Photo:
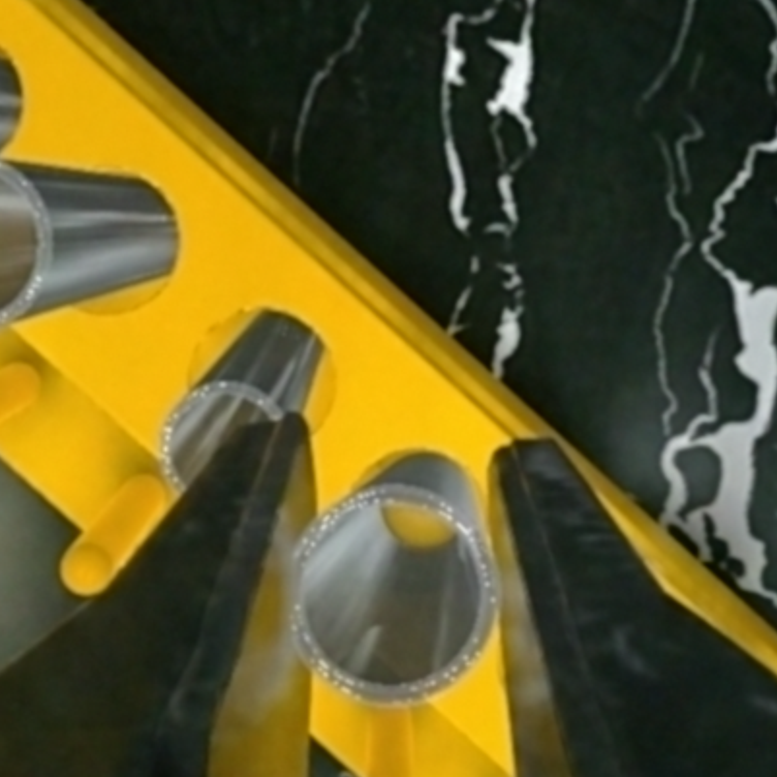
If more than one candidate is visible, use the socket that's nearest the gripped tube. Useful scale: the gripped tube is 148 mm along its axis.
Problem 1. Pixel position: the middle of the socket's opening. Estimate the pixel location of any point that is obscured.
(416, 520)

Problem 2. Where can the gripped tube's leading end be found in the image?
(425, 500)

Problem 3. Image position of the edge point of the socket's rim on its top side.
(416, 447)

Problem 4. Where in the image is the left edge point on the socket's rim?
(344, 520)

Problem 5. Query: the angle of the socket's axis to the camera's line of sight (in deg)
11°

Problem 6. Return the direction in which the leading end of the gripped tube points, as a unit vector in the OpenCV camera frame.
[-0.01, 0.13, 0.99]

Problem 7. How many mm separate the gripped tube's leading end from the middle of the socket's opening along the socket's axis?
Hard to tell from nearly end-on: roughly 0 to 17 mm. A look from the side would settle it.

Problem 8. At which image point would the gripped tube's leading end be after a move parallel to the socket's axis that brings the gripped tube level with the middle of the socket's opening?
(425, 498)

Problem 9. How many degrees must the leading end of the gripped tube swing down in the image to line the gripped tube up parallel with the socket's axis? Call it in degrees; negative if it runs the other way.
-7

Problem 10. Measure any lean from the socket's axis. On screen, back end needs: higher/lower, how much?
Lower, 7°

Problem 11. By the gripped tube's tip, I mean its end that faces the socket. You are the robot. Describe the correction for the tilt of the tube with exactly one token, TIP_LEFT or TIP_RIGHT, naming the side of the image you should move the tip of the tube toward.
TIP_LEFT

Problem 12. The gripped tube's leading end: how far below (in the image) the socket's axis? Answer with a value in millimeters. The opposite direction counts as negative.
-3.3

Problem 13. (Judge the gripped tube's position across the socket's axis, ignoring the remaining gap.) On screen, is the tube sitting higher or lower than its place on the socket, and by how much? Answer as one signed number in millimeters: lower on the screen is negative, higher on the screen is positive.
+3.3 mm

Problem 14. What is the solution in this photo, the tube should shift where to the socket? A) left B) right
A
